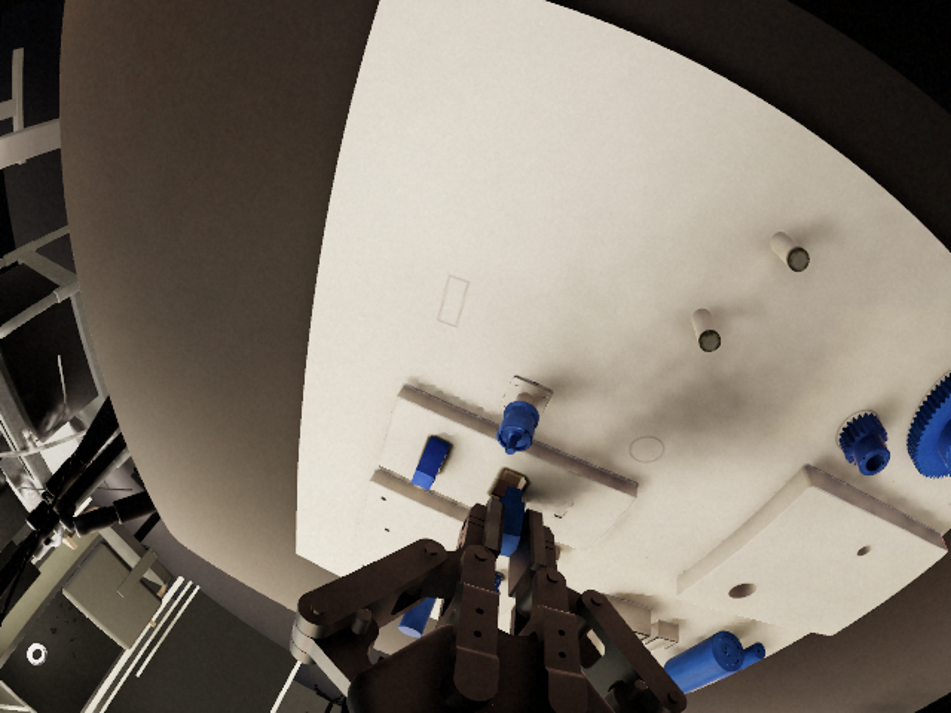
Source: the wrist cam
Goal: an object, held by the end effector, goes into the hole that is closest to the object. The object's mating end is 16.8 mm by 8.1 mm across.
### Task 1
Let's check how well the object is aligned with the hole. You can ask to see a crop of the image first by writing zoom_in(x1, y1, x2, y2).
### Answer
zoom_in(430, 420, 580, 570)
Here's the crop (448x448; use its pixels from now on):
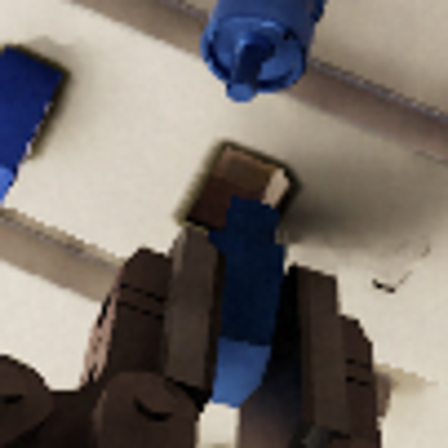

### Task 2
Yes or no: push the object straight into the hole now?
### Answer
No. Tilt the object's back end 4° to the left and 6° nearer to the camera, pivoting on its leading end. Twist it 13° clockwise, as seen from its back end. Shift the object 2.9 mm to the left and 2.8 mm nearer to the camera. Then slide it straight in.

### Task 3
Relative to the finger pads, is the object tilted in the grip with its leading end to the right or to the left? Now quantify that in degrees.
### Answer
0°

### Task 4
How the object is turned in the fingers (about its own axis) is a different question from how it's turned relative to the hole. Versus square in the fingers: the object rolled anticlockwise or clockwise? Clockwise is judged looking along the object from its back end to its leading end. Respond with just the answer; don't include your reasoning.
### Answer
Anticlockwise

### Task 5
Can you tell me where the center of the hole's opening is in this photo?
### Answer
[238, 199]

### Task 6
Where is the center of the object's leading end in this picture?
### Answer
[249, 229]

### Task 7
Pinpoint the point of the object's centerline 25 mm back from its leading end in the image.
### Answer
[220, 368]

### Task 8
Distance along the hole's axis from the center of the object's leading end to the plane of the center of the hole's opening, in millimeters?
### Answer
3.0 mm

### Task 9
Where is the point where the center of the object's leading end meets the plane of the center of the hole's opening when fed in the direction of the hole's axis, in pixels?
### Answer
[253, 215]

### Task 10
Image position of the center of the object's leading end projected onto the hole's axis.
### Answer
[234, 213]

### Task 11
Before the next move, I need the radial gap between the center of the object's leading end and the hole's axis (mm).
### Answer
4.1 mm

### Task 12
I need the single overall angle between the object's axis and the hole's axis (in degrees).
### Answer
7°
